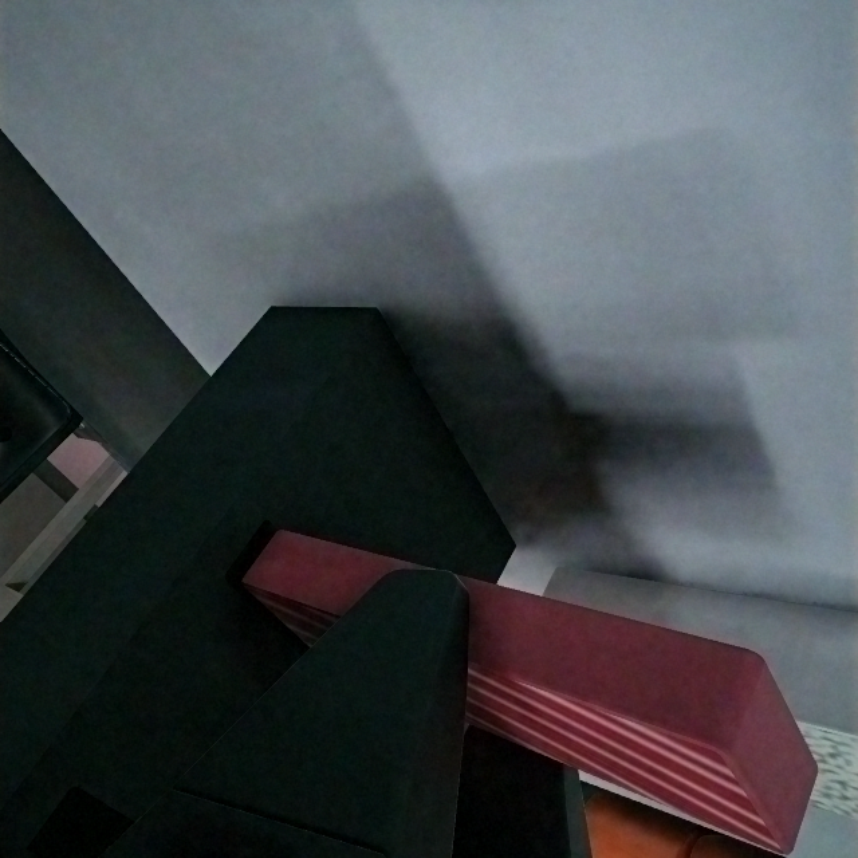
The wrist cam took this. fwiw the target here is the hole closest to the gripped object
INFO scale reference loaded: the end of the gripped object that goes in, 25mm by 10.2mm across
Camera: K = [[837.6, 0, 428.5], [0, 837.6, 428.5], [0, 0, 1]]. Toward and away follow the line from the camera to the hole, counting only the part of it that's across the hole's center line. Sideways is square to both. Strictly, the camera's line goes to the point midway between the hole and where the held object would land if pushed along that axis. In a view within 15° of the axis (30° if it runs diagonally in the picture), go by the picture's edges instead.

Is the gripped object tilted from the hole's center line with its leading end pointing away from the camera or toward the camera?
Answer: away
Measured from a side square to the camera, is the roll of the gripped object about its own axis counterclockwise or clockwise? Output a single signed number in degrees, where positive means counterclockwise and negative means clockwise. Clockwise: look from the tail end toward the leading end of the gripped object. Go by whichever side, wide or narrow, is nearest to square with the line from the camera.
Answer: -19.2
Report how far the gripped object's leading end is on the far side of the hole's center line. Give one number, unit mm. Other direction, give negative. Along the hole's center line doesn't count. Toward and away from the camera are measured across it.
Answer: 0
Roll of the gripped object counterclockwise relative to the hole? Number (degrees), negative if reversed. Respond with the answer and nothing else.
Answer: 0.9
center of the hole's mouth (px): (289, 594)
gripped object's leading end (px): (303, 598)
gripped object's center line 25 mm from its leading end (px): (414, 636)
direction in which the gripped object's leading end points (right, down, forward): [-0.72, -0.07, 0.69]
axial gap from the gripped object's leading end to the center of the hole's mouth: 3 mm
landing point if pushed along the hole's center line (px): (288, 594)
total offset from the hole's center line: 0 mm
